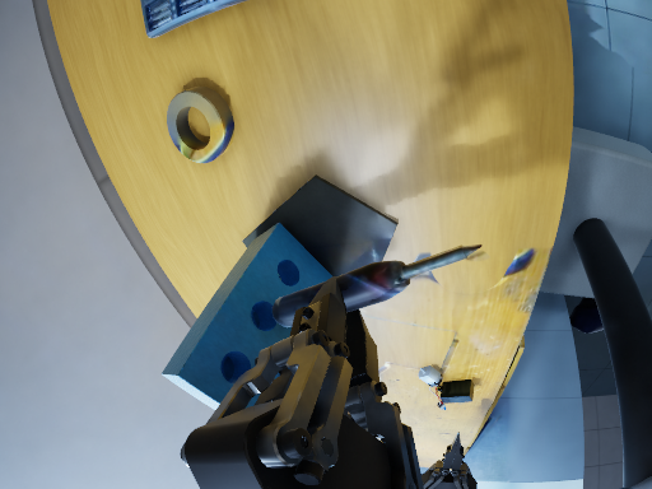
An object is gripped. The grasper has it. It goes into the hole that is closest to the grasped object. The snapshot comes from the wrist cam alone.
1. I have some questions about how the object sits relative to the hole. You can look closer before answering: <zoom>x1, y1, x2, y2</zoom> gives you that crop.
<zoom>230, 230, 400, 400</zoom>
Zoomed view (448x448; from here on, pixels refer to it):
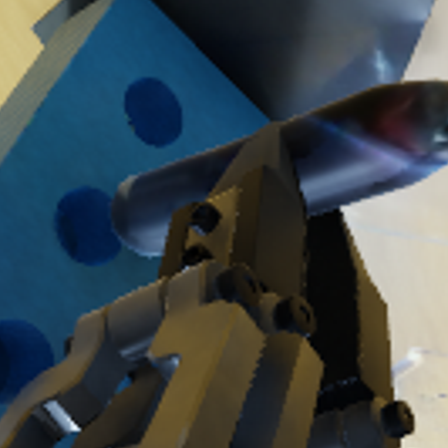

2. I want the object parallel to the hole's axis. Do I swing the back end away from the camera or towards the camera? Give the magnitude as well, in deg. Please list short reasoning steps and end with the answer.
Leading end at [133, 219]
50 mm back along its center line: [288, 171]
If it were straight, that would be at [274, 174]
The difference has a component of 16.1 px away from the camera
At about 3.13 px/mm, that's 16.1 / 3.13 = 5.1 mm
Its back end leans asin(5.1 / 50) = 6° that way, so its leading end points towards the camera
Answer: Towards, 6 degrees
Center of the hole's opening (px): [90, 225]
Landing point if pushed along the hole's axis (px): [92, 231]
